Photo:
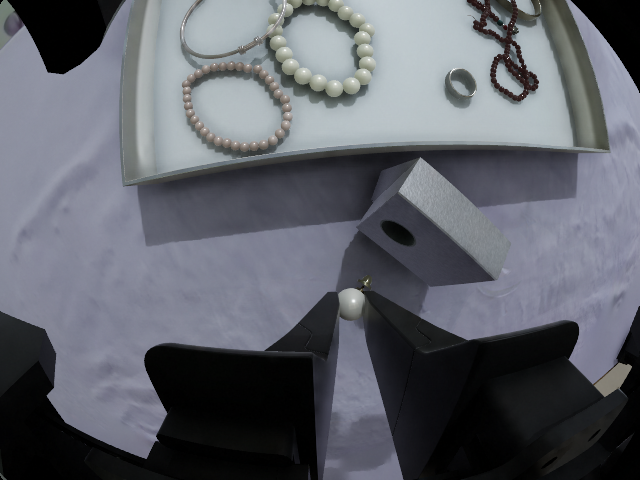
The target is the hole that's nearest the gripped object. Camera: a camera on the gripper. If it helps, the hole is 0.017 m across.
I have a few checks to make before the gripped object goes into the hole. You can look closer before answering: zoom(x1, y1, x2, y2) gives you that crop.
zoom(270, 170, 440, 340)
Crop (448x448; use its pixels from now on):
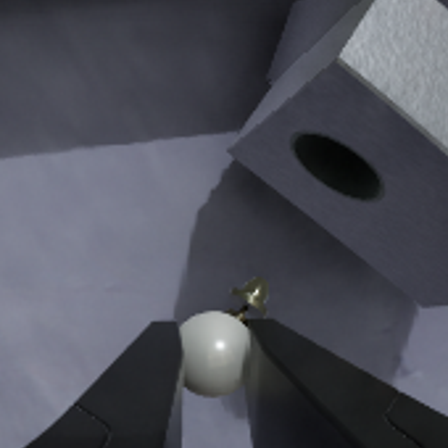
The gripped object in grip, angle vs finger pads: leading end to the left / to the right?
right
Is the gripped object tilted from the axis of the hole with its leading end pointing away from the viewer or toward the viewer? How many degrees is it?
0°
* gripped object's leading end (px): (264, 279)
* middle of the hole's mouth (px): (336, 167)
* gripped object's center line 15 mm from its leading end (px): (209, 360)
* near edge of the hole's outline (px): (348, 148)
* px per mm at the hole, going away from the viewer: 2.5
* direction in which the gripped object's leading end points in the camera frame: [0.58, -0.77, 0.26]
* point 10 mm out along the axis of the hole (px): (306, 214)
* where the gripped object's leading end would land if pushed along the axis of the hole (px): (340, 161)
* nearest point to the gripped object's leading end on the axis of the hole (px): (261, 283)
